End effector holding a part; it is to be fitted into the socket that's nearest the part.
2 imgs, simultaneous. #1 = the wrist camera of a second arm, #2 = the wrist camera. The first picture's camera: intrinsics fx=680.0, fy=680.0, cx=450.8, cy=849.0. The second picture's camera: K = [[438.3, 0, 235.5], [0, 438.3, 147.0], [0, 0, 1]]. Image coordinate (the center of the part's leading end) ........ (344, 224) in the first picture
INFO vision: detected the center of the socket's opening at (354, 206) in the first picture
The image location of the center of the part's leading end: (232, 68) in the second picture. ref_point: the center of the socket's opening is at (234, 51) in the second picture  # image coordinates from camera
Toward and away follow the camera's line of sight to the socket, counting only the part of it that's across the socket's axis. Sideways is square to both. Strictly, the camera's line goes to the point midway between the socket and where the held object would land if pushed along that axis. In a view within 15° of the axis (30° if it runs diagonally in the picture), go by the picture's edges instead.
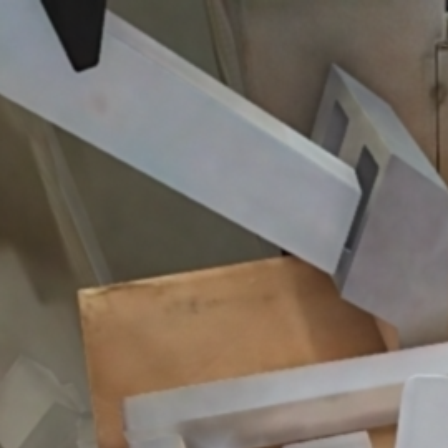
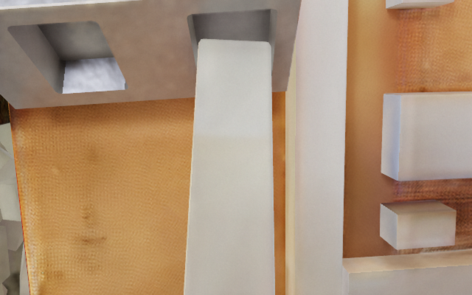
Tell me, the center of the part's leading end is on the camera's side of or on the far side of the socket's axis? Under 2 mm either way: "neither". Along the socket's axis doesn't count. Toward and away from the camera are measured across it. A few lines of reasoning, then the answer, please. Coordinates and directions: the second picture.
The second picture: leading end at (232, 68), socket at (234, 51)
The first picture: leading end at (344, 224), socket at (354, 206)
Let g be the gap along the axis, d the offset away from the second picture's camera, and s the offset to the right in the second picture
s ≈ -1.1 mm
In the second picture it looks 7.5 mm out along the axis: 0.81 g + 0.59 d = 7.5
In the first picture it looks 9.9 mm across the axis (down is positive): 0.98 d + 0.19 s = 9.9
Solving: g = 1.7 mm, d = 10.3 mm
So: far side

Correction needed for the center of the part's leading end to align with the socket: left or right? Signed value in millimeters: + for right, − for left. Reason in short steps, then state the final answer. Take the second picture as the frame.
Leading end at (232, 68), socket at (234, 51)
Gap along the axis ≈ 1.7 mm
Pushed straight in, it lands at (232, 65)
Its miss has a component of 2.6 px left
Scale that way ≈ 2.27 px/mm
Offset = 2.6 / 2.27 = 1.1 mm
So: 1.1

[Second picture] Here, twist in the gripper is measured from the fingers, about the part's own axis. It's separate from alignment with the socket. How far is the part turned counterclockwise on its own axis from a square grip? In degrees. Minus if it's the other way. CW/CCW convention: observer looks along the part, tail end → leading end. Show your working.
Across its leading end, its midline runs from (200, 66) to (264, 69)
Square in the fingers, that would run from (200, 67) to (264, 69)
So it's rolled about 1° clockwise
So: -1

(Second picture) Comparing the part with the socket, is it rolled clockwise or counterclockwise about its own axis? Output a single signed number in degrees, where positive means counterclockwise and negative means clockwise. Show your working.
Across its leading end, its midline runs from (200, 66) to (264, 69)
Matched to the socket, that would run from (200, 68) to (264, 68)
So it's rolled about 5° clockwise
So: -5

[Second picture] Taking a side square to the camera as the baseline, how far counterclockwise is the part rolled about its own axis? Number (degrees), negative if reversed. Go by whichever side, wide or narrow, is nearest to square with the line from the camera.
-2

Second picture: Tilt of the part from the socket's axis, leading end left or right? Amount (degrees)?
right, 4 deg

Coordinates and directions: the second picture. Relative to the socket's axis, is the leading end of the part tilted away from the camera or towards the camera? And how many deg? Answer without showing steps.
towards, 1 deg
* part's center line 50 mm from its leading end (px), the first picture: (262, 175)
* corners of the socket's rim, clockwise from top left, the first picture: (364, 142), (380, 167), (344, 267), (331, 241)
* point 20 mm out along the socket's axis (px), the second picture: (236, 91)
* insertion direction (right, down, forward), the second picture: [-0.06, -0.91, 0.40]
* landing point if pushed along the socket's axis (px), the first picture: (347, 226)

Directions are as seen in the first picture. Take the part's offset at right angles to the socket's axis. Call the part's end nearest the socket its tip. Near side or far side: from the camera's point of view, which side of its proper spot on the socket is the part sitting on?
Far side

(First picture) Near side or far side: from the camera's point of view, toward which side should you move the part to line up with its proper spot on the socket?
Near side

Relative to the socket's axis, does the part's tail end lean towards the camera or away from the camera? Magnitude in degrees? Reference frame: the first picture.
away, 5 deg

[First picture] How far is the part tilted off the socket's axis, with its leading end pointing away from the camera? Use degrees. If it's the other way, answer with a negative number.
-5
